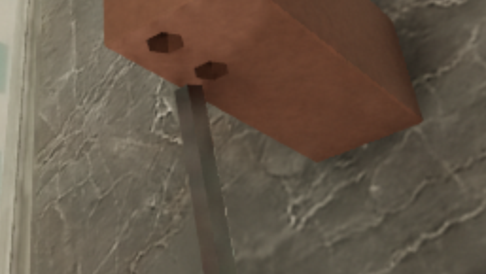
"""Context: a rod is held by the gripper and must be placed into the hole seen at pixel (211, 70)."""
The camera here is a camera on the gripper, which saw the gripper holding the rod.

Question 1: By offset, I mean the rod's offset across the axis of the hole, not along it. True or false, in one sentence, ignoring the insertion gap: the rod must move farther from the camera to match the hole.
True, it must move farther from the camera.

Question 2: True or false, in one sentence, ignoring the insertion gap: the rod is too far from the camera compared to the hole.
False, it is not too far from the camera.

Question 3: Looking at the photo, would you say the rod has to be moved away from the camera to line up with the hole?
Yes

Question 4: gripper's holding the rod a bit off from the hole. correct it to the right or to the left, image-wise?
to the right

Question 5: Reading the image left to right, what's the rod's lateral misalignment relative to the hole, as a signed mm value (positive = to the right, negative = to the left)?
-4.0 mm

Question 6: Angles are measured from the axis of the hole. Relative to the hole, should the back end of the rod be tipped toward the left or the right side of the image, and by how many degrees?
Toward the left side, 4 degrees

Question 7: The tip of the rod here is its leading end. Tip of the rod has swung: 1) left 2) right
1

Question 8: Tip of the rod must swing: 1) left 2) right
2
